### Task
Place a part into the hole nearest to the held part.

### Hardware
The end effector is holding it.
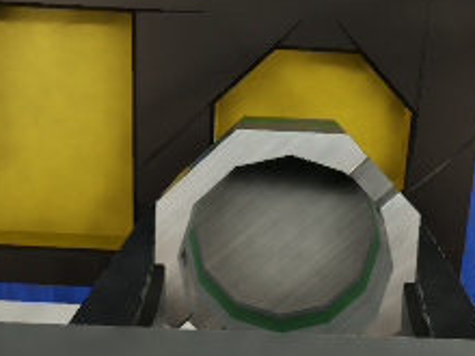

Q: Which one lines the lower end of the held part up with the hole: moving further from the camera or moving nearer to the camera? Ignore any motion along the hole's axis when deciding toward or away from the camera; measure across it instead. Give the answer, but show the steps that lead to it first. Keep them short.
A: Leading end at (284, 224), hole at (310, 149)
Gap along the axis ≈ 27.0 mm
Pushed straight in, it lands at (283, 176)
Its miss has a component of 26.0 px further from the camera
Scale that way ≈ 4.22 px/mm
Offset = 26.0 / 4.22 = 6.2 mm
So: Nearer

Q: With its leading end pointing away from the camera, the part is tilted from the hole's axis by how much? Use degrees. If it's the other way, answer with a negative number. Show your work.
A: Leading end at (284, 224)
30 mm back along its center line: (285, 262)
If it were straight, that would be at (284, 298)
The difference has a component of 34.7 px nearer to the camera
At about 5.69 px/mm, that's 34.7 / 5.69 = 6.1 mm
Its rear end leans asin(6.1 / 30) = 12° that way, so its leading end points further from the camera
So: 12

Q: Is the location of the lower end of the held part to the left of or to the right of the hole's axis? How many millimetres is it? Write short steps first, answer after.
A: Leading end at (284, 224), hole at (310, 149)
Gap along the axis ≈ 27.0 mm
Pushed straight in, it lands at (283, 176)
Its miss has a component of 27.3 px to the left
Scale that way ≈ 4.46 px/mm
Offset = 27.3 / 4.46 = 6.1 mm
So: Left, 6.1 mm

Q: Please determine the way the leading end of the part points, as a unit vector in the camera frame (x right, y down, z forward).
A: [0.00, -0.12, 0.99]
